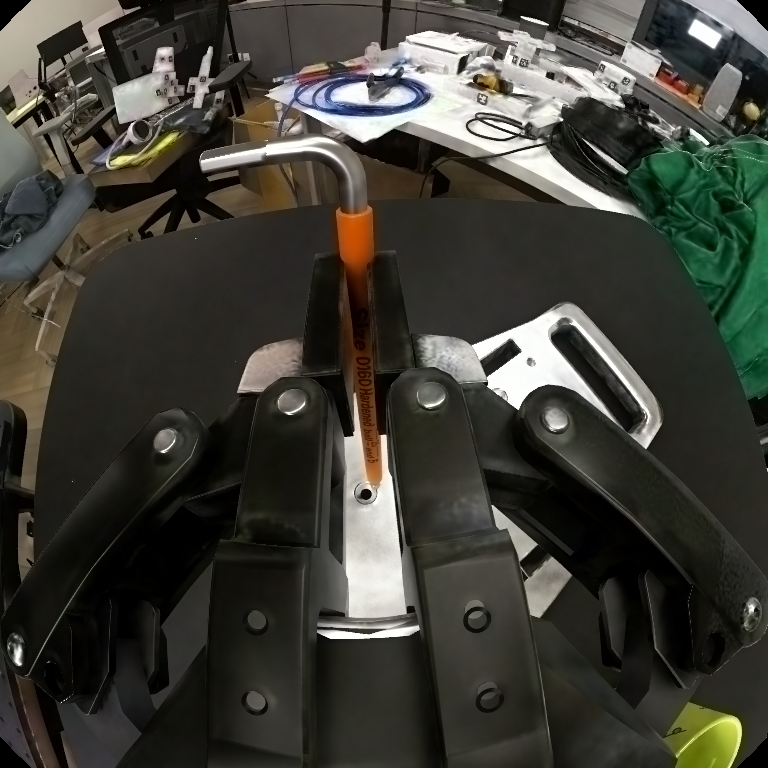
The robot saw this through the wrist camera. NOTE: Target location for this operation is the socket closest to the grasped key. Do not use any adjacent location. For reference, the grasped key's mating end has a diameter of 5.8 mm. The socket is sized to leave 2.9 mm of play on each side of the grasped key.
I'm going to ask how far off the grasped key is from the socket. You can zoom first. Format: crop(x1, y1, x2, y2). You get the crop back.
crop(330, 440, 430, 540)
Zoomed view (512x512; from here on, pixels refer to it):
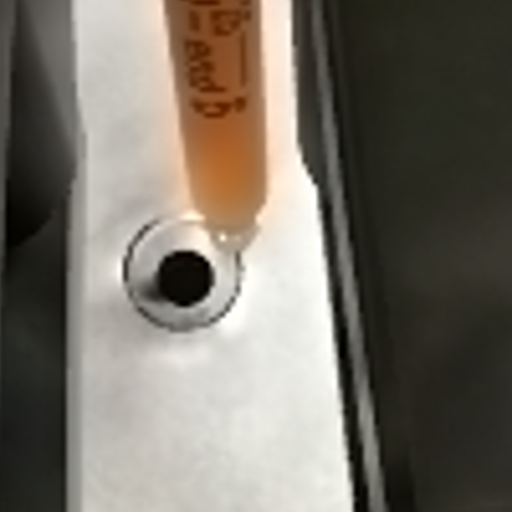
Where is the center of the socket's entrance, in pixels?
(183, 271)
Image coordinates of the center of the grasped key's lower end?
(232, 235)
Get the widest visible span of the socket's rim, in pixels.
110
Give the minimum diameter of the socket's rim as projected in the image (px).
107
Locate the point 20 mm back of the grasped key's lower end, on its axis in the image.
(224, 150)
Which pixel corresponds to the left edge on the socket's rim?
(127, 270)
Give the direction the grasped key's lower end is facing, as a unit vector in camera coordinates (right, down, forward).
[0.02, 0.63, 0.78]
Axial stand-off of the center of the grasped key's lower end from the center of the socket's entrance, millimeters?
Hard to tell from nearly end-on: about 0 to 20 mm. A side view would help.
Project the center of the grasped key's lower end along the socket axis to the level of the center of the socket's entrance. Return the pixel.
(232, 253)
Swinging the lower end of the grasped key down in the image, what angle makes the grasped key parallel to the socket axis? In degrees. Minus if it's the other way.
-15
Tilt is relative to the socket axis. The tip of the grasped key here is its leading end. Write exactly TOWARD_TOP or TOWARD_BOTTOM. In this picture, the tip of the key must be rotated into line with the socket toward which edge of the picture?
TOWARD_TOP
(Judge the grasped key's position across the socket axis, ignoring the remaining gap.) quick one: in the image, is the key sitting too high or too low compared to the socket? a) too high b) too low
a
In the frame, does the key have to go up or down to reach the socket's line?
It has to go down in the frame.
